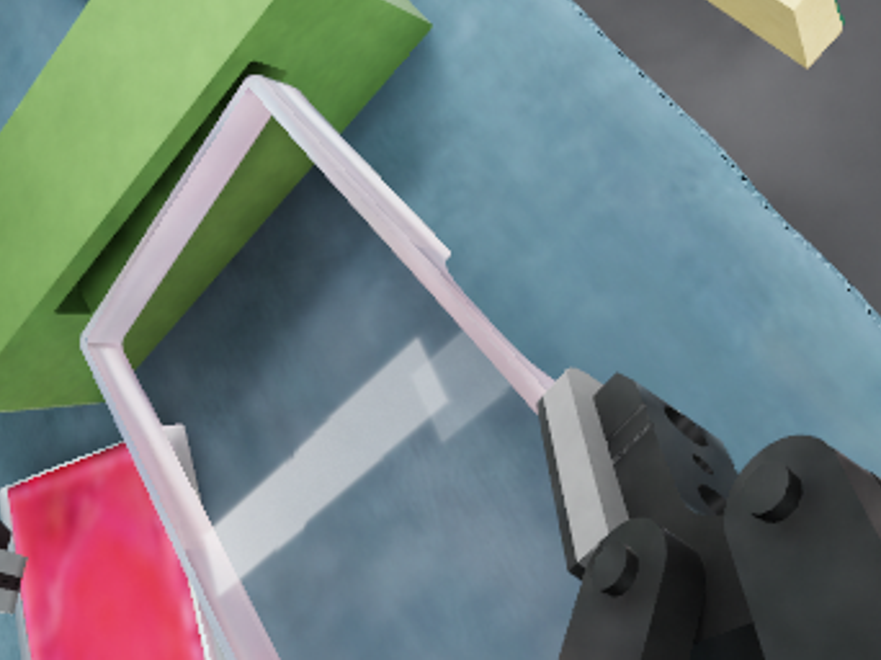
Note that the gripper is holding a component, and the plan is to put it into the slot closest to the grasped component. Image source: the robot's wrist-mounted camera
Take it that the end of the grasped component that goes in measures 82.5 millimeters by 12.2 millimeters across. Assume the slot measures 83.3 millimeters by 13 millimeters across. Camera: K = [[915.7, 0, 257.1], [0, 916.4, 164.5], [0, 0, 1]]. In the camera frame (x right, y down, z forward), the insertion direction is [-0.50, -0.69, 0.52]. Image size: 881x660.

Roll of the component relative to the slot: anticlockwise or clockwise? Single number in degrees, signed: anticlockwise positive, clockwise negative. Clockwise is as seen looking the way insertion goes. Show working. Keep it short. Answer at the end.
Across its leading end, its midline runs from [96, 339] to [266, 76]
Matched to the slot, that would run from [91, 339] to [270, 78]
So it's rolled about 2° anticlockwise
=> +2

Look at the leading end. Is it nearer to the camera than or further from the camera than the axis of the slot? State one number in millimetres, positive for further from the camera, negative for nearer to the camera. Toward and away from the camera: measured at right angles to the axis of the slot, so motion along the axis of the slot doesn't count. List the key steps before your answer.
Leading end at [175, 216], slot at [164, 198]
Gap along the axis ≈ 4.9 mm
Pushed straight in, it lands at [166, 201]
Its miss has a component of 3.6 px further from the camera
Scale that way ≈ 2.3 px/mm
Offset = 3.6 / 2.3 = 1.6 mm
=> +1.6

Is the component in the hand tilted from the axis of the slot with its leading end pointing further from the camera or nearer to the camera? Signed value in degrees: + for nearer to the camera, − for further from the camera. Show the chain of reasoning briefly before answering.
If it were straight, the component would be seen about 58° from end-on
It's seen about 48° from end-on
Its tail end leans 58 - 48 = 10° nearer to the camera, so its leading end points further from the camera
=> -10
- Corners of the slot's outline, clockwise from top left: [252, 59], [288, 71], [92, 313], [51, 313]
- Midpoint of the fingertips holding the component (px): [426, 581]
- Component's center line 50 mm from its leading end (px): [279, 373]
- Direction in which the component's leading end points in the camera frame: [-0.47, -0.59, 0.66]
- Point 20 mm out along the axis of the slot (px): [204, 261]
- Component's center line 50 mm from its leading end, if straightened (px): [285, 390]
